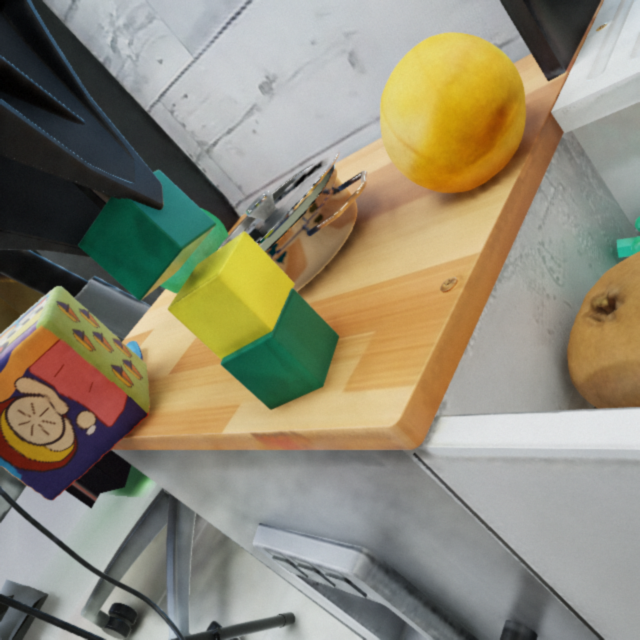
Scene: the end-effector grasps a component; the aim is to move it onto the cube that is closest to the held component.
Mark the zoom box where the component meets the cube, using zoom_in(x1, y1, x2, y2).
zoom_in(110, 160, 310, 360)
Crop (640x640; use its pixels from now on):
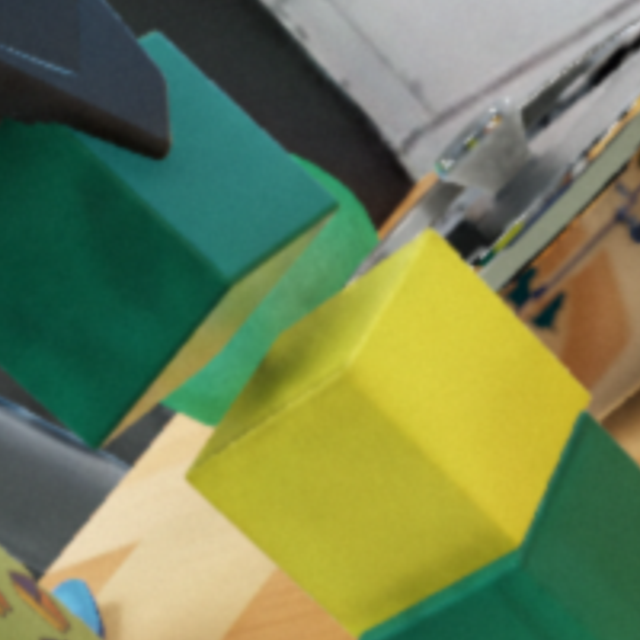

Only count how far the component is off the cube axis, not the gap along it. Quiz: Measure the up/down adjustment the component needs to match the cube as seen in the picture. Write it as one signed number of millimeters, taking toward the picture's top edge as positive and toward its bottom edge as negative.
+4.8 mm

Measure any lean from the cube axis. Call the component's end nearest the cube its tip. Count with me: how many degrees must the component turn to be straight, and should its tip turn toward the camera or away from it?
15 degrees, away from the camera.

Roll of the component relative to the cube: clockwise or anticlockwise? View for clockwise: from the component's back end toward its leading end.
Anticlockwise

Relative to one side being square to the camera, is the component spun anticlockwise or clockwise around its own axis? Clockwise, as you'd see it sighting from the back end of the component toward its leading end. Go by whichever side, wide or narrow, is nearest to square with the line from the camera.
Clockwise
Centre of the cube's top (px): (306, 349)
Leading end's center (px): (222, 326)
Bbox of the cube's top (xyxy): [178, 220, 431, 480]
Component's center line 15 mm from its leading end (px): (122, 234)
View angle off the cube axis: 79°
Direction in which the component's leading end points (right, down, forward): [0.72, 0.68, 0.12]
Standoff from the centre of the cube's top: 8.8 mm
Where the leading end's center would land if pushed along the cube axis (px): (277, 379)
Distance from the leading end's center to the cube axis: 4.9 mm
